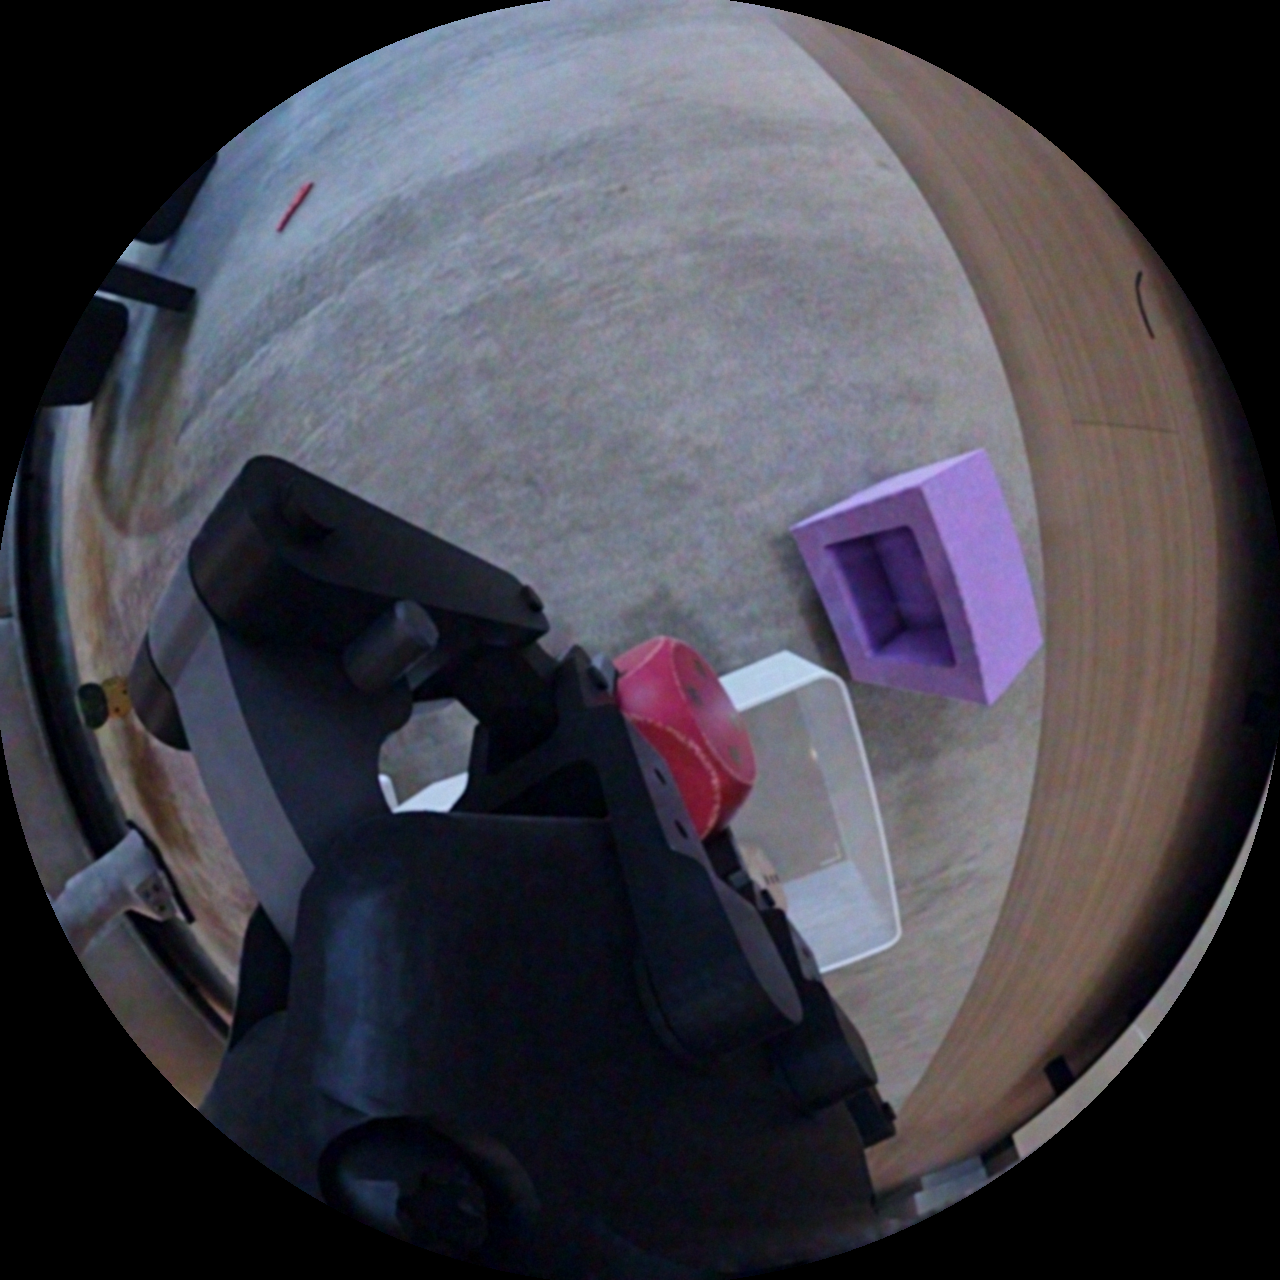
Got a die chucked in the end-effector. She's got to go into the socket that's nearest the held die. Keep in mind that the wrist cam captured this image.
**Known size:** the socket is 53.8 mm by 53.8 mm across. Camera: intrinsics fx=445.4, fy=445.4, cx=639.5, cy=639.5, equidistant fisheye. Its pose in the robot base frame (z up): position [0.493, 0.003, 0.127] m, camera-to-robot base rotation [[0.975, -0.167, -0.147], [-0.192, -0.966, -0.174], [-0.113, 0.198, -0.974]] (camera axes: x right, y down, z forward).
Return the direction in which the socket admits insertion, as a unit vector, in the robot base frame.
[0.90, 0.26, -0.34]
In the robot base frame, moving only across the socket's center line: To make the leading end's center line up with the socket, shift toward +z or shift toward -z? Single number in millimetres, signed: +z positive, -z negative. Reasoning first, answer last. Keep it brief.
Move toward the bottom of the picture ≈ 0.4 mm, along [0.38, -0.87, 0.33]
Move further from the camera ≈ 16.6 mm, along [-0.21, -0.43, -0.88]
z: 0.4 × 0.33 + 16.6 × -0.88 = -14.5 mm
Answer: -14.5
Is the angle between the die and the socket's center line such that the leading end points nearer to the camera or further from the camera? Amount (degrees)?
nearer, 28 degrees
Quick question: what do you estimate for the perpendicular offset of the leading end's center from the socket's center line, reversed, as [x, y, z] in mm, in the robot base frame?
[-3.3, -7.4, -14.5]
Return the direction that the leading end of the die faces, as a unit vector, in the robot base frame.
[0.91, 0.40, 0.12]
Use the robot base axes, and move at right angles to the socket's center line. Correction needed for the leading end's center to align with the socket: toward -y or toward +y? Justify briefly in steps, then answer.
Move toward the bottom of the picture ≈ 0.4 mm, along [0.38, -0.87, 0.33]
Move further from the camera ≈ 16.6 mm, along [-0.21, -0.43, -0.88]
y: 0.4 × -0.87 + 16.6 × -0.43 = -7.5 mm
Answer: -y
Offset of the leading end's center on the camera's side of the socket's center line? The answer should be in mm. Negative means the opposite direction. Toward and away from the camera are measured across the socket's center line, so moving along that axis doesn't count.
16.6
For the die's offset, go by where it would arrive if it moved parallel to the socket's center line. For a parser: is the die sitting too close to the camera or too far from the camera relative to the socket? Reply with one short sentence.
It is too close to the camera.
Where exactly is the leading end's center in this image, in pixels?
(718, 710)
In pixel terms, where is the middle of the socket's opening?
(886, 601)
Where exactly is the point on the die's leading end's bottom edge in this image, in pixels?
(758, 785)
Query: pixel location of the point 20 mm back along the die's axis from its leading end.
(660, 741)
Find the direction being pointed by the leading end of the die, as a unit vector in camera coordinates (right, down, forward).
[0.80, -0.51, -0.32]
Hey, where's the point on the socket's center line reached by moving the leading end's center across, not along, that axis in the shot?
(708, 717)
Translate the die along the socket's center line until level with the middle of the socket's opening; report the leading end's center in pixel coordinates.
(908, 584)
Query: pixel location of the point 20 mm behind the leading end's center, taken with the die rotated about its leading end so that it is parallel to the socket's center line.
(656, 746)
